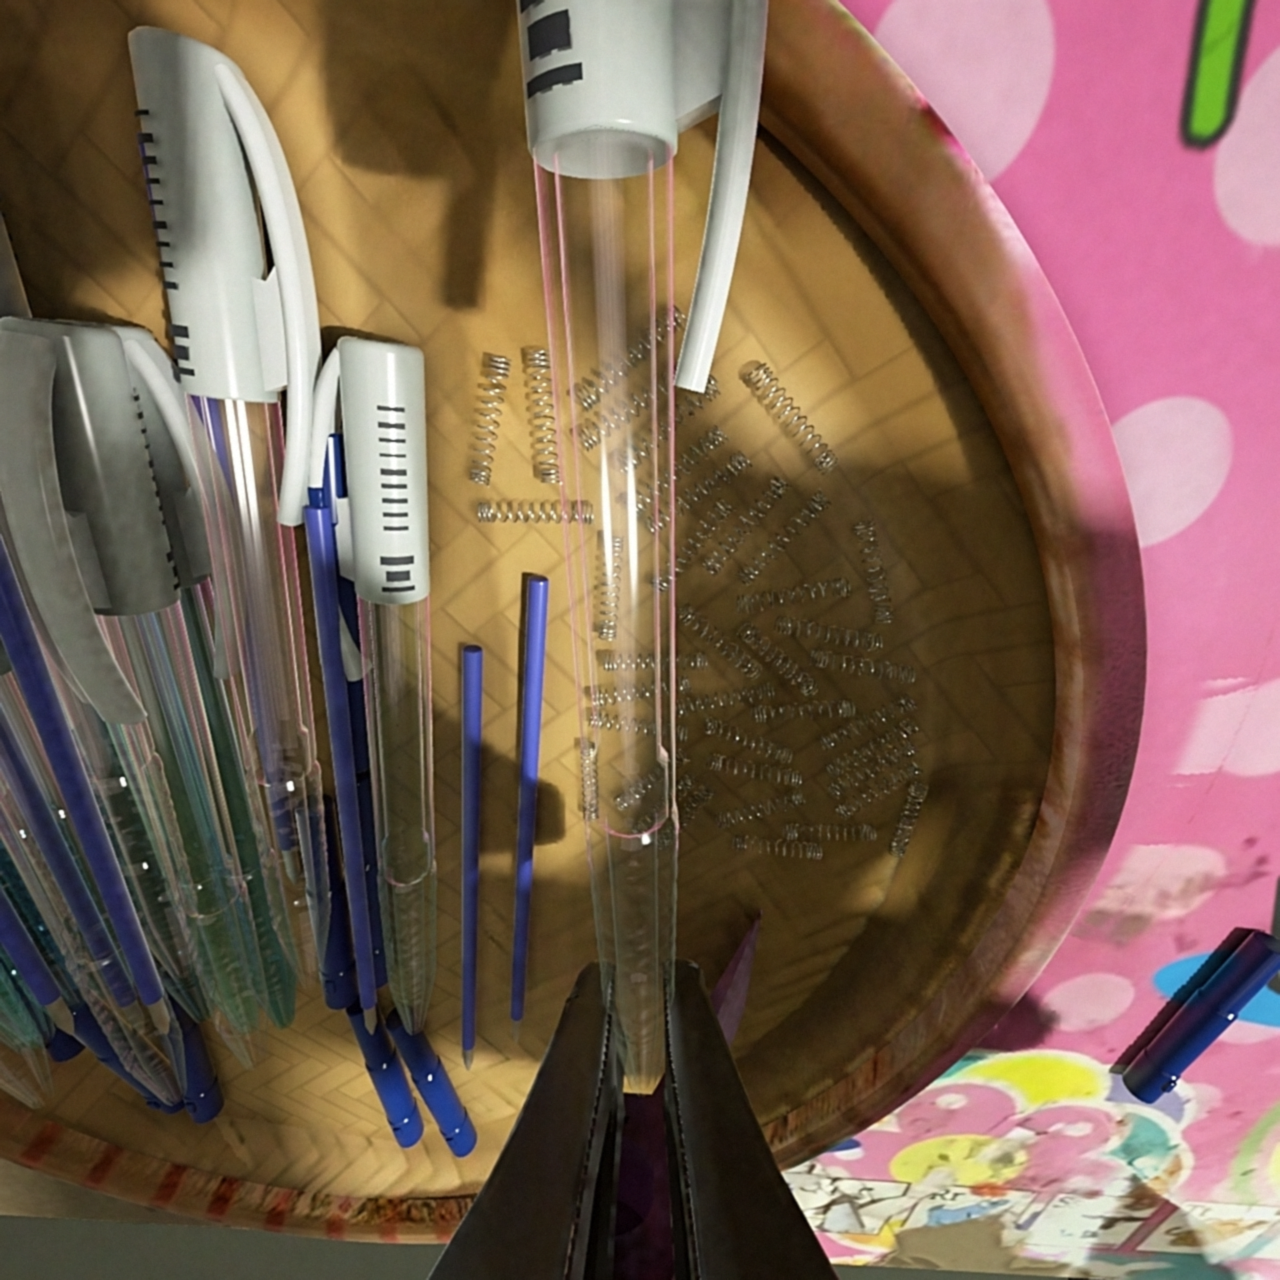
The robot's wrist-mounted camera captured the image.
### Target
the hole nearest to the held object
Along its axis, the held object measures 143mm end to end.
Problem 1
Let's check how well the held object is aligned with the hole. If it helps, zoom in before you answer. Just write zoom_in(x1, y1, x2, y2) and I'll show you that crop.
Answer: zoom_in(380, 900, 760, 1280)
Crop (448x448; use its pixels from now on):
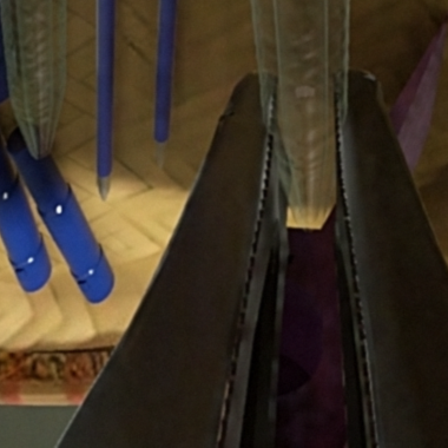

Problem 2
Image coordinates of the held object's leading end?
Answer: (309, 214)

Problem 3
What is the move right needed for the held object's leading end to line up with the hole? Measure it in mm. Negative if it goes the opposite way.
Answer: -2.9

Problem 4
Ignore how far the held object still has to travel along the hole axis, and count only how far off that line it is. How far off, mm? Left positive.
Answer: -2.9 mm

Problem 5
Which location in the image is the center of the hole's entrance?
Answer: (279, 333)

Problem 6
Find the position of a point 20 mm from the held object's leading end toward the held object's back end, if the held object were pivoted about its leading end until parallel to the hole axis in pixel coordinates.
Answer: (315, 113)

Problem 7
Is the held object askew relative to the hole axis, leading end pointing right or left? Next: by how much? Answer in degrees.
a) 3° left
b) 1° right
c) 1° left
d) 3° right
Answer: d

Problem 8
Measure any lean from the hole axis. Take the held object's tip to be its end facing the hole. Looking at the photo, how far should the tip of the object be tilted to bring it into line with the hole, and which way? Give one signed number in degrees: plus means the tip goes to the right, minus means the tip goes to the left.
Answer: -3°

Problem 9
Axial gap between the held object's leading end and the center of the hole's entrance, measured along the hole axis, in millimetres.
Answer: 7.0 mm

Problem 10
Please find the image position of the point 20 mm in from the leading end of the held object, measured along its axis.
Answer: (306, 109)

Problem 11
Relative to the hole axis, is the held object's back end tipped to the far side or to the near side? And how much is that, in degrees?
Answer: far side, 1°

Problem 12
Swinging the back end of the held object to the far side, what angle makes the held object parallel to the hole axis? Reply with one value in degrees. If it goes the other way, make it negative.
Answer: -1

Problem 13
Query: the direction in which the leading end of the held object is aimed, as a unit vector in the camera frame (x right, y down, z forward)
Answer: [0.02, 0.91, 0.41]

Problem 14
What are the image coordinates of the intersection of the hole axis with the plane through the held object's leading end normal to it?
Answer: (280, 303)

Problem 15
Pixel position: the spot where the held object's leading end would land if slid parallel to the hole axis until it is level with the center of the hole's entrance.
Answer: (307, 244)

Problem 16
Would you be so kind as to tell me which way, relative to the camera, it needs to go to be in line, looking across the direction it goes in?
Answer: Toward the camera
